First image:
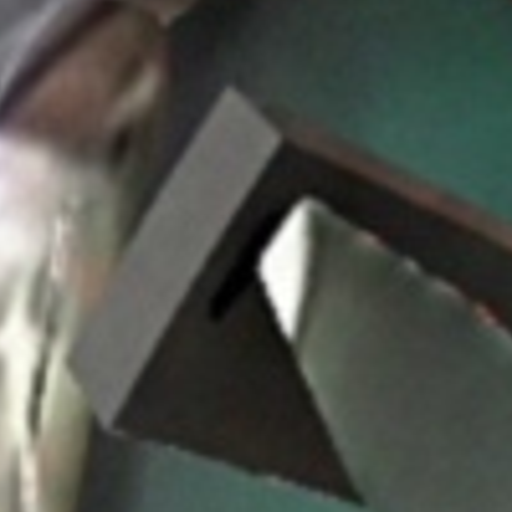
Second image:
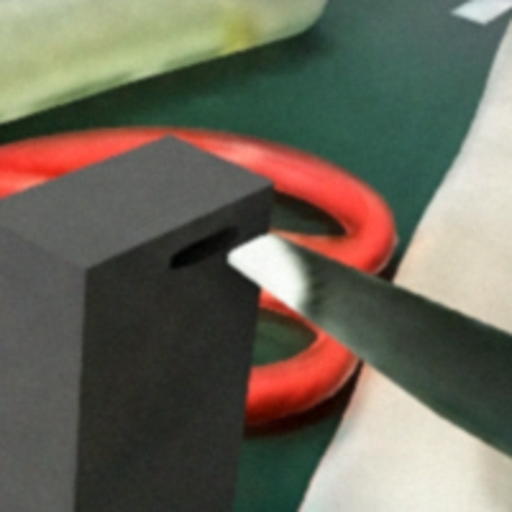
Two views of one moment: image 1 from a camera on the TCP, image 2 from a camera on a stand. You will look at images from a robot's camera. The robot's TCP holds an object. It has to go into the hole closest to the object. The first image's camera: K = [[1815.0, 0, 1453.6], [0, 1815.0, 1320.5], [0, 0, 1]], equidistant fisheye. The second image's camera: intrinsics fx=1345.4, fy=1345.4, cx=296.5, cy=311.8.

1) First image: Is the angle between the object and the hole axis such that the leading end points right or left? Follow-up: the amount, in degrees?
1° left
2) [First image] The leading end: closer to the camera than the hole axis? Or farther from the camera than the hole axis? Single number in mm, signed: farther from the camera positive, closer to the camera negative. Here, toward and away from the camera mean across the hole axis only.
-1.4
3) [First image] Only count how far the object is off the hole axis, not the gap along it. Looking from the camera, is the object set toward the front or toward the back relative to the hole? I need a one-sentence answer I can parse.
It is set toward the front.
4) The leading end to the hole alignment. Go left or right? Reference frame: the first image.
Left
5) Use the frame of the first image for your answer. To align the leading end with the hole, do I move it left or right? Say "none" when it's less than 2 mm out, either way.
Left
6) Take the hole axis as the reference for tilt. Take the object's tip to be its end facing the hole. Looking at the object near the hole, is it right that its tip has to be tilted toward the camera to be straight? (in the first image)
No
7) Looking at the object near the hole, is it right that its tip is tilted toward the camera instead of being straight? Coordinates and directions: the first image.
Yes
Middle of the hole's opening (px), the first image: [245, 267]
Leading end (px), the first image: [285, 234]
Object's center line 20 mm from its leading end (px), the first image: [367, 321]
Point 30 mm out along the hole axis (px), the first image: [354, 398]
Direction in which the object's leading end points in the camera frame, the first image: [-0.71, -0.70, 0.07]
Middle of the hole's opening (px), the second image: [205, 248]
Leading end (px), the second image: [249, 246]
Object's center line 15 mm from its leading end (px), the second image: [351, 303]
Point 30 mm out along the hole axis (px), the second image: [420, 355]
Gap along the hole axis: 2.7 mm
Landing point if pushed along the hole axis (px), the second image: [232, 238]
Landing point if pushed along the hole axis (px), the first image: [276, 224]
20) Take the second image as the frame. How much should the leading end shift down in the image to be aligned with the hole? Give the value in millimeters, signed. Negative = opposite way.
2.5
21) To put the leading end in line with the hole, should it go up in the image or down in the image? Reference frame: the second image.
Down
